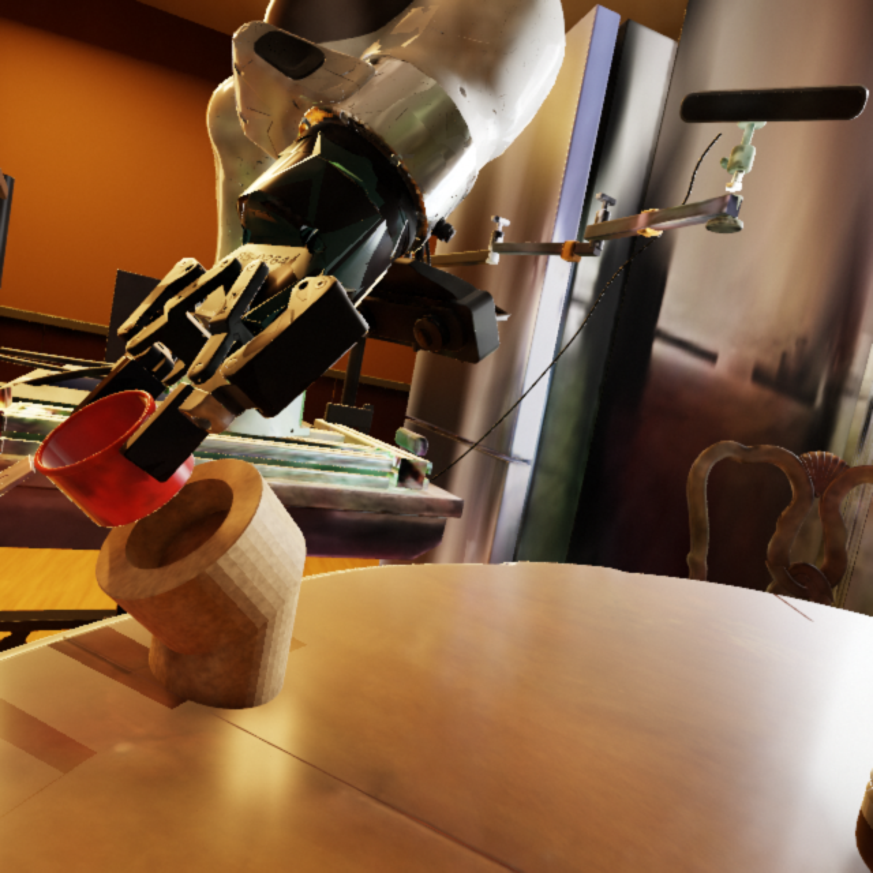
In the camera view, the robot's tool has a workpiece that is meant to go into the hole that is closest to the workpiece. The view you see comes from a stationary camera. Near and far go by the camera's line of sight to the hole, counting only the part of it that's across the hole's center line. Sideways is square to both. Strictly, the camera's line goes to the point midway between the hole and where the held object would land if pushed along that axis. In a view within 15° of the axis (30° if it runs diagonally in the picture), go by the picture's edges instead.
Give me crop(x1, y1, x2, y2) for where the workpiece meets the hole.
crop(0, 380, 270, 650)
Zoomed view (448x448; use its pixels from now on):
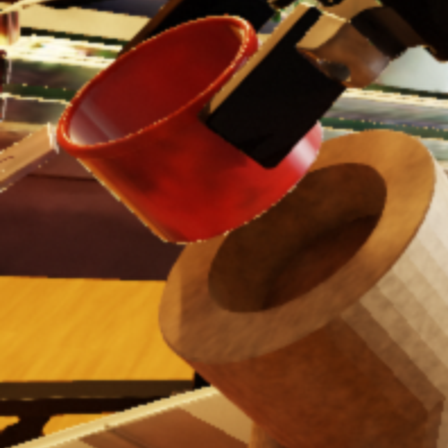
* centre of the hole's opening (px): (298, 232)
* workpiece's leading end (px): (239, 174)
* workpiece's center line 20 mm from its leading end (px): (193, 122)
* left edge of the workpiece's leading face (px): (155, 234)
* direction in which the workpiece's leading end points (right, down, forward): [0.29, 0.73, 0.62]
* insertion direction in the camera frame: [0.31, 0.73, 0.61]
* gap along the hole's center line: 11 mm
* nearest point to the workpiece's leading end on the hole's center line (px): (274, 205)
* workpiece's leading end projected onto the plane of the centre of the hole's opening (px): (262, 200)
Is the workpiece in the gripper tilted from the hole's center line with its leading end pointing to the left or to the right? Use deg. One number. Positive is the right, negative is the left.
-1
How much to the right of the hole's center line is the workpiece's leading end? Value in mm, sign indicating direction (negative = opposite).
-1
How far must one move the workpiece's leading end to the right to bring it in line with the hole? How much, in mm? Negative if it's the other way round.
1
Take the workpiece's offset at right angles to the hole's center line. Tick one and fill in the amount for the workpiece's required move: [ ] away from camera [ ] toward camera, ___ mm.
Toward camera, 25 mm
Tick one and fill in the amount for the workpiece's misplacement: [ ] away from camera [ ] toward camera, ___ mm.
Away from camera, 25 mm
